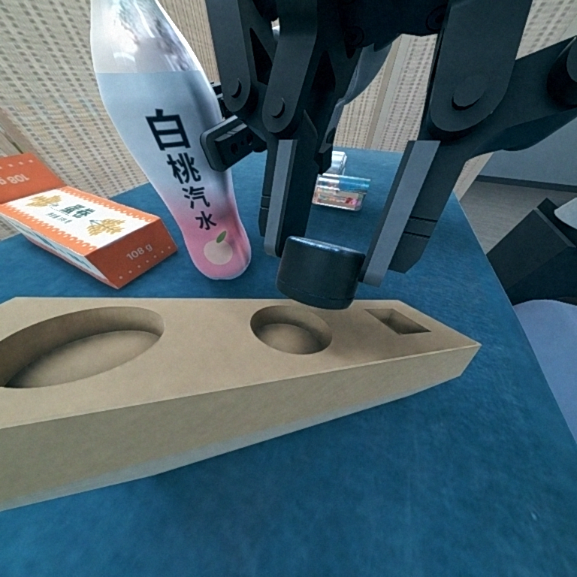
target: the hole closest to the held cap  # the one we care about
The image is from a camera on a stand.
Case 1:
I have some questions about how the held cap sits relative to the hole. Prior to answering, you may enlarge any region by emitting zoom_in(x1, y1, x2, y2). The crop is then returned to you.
zoom_in(210, 240, 410, 440)
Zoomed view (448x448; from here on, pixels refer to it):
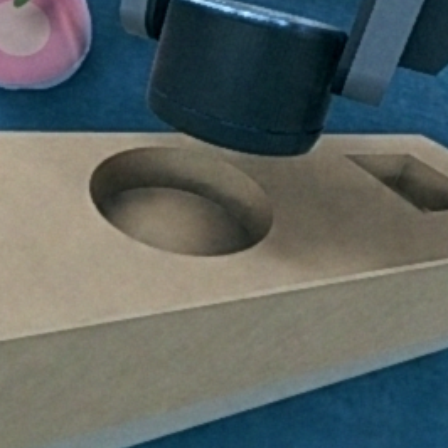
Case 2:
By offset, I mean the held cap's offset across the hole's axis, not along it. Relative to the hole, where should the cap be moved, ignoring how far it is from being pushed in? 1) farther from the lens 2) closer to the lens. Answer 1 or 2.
1
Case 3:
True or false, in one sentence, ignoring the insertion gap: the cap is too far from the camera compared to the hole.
False, it is not too far from the camera.
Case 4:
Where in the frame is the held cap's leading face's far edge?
(232, 94)
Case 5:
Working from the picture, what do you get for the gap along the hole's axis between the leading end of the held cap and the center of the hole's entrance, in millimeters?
18.0 mm
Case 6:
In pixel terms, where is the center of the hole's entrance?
(182, 190)
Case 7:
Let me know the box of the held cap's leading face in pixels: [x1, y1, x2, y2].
[145, 87, 317, 158]
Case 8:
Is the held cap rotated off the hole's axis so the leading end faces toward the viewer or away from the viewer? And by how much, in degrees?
Toward, 2.7°
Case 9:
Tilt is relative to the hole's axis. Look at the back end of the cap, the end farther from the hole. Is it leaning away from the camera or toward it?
Away
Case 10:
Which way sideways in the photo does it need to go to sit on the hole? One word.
left
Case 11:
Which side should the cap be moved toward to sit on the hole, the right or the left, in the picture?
left
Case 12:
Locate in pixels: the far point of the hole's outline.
(194, 151)
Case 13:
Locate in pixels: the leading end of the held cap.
(230, 117)
